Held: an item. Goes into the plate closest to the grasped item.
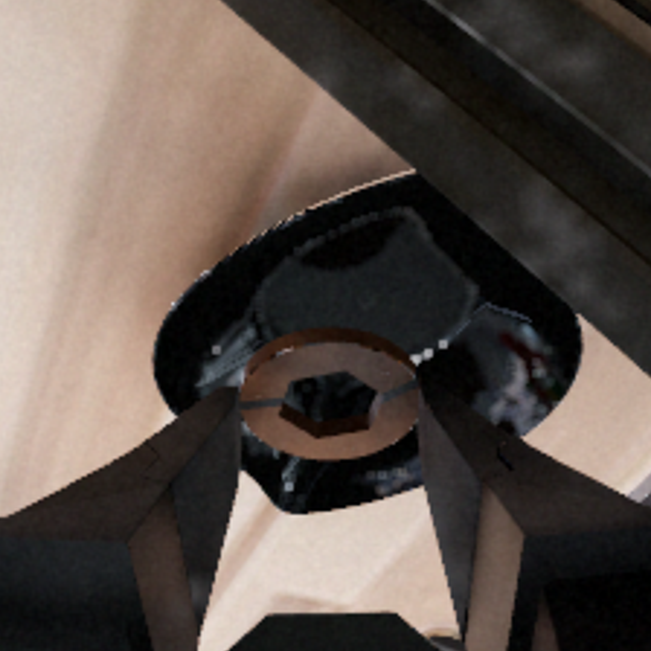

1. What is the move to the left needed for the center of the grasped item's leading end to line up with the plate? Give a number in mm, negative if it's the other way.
-8.0
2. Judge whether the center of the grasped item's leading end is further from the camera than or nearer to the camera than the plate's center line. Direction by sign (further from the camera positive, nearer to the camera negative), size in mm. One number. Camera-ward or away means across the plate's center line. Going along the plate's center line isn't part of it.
-3.7
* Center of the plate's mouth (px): (368, 373)
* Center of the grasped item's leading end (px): (330, 388)
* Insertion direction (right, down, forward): [-0.03, -0.59, 0.81]
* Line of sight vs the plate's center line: 48°
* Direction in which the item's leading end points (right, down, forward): [-0.03, -0.59, 0.81]
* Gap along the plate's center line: 7.4 mm
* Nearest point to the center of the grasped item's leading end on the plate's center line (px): (369, 399)
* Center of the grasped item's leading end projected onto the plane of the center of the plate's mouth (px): (330, 362)
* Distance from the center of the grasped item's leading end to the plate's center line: 8.8 mm
